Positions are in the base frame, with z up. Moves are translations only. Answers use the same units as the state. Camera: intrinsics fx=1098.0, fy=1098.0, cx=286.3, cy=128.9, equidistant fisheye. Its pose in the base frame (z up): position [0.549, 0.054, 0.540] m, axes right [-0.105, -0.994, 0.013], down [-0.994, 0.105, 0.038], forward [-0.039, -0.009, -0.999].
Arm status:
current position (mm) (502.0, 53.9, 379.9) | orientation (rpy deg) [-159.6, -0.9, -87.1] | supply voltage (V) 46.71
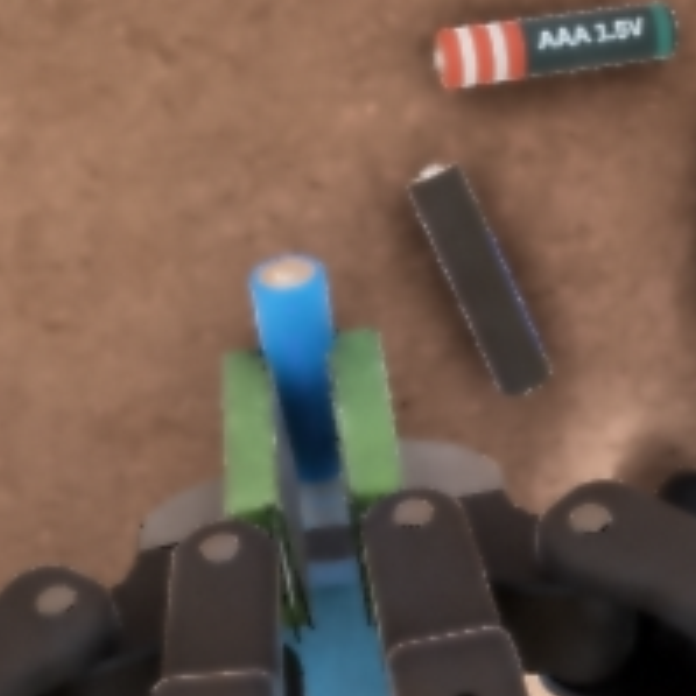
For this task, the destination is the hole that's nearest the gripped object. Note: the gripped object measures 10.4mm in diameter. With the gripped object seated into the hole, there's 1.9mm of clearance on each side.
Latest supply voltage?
46.71 V
